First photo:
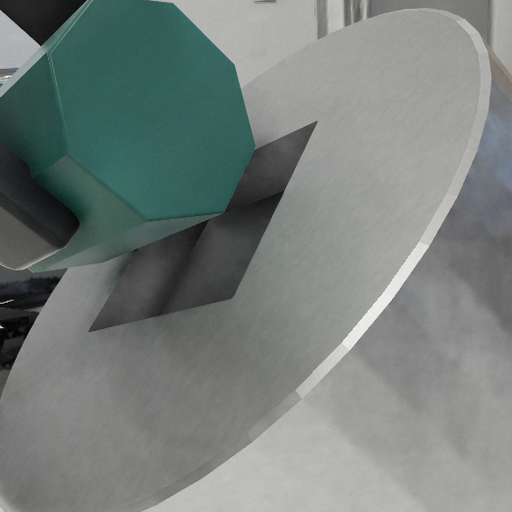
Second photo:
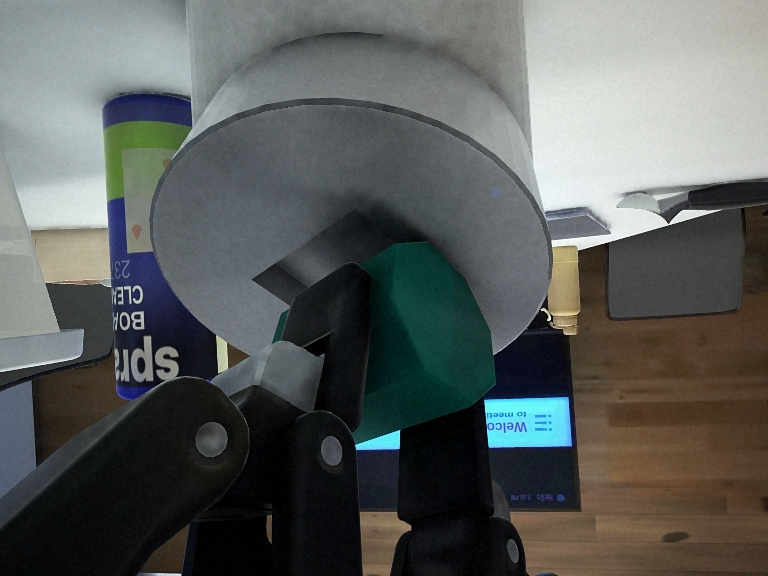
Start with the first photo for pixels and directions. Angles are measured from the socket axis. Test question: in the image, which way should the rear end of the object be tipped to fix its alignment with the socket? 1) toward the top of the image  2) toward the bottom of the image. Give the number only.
1
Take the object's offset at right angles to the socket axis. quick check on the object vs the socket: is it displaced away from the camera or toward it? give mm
away from the camera, 11.1 mm
